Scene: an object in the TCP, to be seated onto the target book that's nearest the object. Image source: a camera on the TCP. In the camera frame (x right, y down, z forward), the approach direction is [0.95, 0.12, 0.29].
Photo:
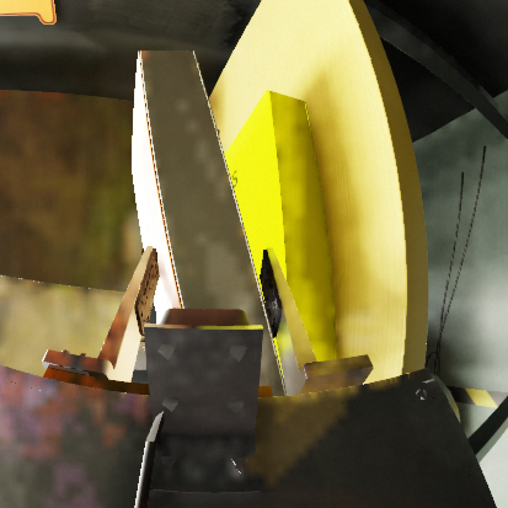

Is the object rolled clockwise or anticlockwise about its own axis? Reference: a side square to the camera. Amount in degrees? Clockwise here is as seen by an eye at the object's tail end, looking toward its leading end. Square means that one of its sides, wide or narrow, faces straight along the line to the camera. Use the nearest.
Anticlockwise, 12°
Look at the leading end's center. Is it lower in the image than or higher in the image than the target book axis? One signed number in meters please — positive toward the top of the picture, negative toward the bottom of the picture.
0.003
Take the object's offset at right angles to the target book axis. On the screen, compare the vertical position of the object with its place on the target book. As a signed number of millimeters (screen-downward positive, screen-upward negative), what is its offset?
-3 mm
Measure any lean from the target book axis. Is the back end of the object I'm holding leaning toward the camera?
Yes.
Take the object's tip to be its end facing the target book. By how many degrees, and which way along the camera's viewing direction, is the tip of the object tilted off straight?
2° away from the camera
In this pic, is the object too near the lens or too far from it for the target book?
Too near
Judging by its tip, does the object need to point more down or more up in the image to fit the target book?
down
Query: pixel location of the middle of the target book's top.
x=234, y=250
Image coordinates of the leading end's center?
x=202, y=244
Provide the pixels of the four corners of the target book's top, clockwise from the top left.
x=266, y=88, x=286, y=405, x=208, y=366, x=210, y=176
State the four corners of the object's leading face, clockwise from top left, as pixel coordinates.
x=194, y=50, x=294, y=423, x=211, y=373, x=165, y=164
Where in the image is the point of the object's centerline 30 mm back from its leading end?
x=165, y=250
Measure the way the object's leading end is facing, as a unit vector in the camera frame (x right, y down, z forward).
[0.93, -0.12, 0.34]
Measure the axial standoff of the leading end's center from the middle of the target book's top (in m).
0.038 m
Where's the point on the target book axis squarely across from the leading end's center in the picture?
x=194, y=246
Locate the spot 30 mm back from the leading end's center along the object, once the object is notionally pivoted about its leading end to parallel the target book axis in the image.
x=164, y=240
